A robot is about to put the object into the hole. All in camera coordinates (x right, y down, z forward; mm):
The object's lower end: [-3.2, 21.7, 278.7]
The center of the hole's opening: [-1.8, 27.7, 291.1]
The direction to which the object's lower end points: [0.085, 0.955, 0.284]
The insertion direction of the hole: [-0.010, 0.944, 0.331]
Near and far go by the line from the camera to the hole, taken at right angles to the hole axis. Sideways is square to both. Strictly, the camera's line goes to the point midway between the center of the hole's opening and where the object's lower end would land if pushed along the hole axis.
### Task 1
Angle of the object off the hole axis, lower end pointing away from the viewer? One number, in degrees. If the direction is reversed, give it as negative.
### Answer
-3
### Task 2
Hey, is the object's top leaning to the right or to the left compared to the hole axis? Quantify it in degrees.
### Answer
Left, 5°
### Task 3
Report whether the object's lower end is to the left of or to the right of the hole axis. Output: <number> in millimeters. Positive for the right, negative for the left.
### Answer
-2
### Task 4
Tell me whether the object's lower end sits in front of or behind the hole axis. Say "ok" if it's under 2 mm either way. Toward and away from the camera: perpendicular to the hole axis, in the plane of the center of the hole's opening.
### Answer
In front
